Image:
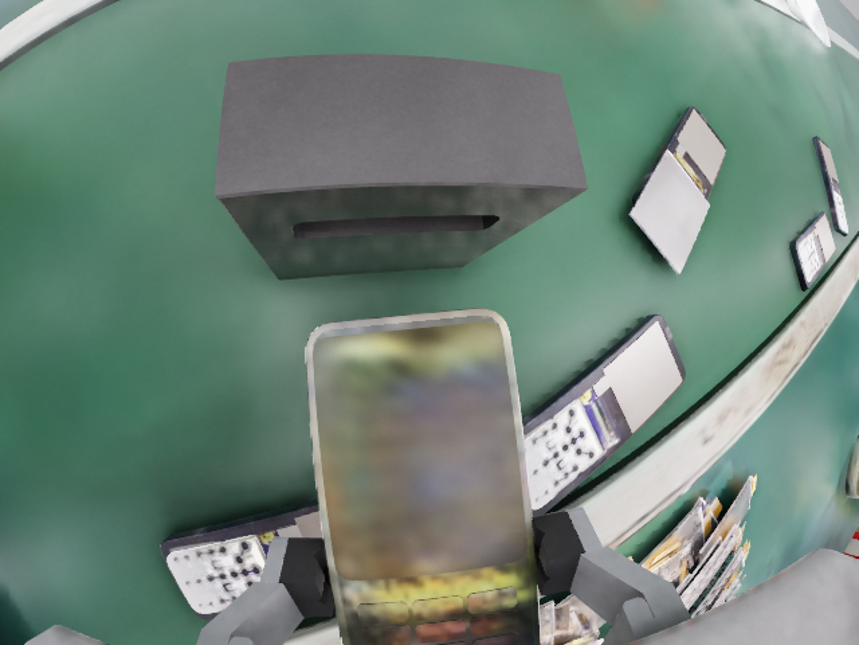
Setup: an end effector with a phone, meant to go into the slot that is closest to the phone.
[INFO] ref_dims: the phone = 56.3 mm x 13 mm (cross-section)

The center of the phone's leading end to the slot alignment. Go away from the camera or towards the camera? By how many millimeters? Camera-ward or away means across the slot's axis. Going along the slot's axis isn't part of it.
towards, 3 mm

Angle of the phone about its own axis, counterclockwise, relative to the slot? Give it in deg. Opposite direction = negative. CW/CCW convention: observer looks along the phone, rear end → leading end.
10

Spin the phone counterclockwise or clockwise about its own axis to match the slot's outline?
clockwise

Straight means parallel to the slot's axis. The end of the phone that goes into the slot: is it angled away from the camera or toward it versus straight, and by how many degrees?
Away from the camera, 11°

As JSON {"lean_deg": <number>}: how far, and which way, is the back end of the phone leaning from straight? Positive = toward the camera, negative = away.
{"lean_deg": 11}

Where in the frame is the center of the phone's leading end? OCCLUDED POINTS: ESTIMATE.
(404, 317)

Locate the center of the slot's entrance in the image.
(397, 225)

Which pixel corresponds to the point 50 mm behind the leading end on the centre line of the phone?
(424, 498)

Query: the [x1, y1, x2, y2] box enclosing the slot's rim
[289, 215, 505, 239]

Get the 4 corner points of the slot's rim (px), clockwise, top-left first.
(289, 223), (505, 215), (485, 230), (294, 239)

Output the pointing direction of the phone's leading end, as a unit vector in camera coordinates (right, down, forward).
[-0.11, -0.97, 0.23]

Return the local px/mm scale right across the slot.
3.5

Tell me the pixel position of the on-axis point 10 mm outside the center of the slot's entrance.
(400, 260)

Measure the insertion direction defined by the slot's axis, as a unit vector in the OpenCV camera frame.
[-0.10, -0.99, 0.04]

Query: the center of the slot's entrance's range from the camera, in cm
11.6 cm

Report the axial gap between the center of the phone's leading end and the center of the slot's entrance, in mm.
26 mm

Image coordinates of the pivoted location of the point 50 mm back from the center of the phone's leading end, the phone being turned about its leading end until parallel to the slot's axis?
(422, 489)

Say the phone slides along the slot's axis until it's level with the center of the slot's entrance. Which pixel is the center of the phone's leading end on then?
(396, 228)

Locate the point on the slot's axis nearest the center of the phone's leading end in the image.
(406, 316)
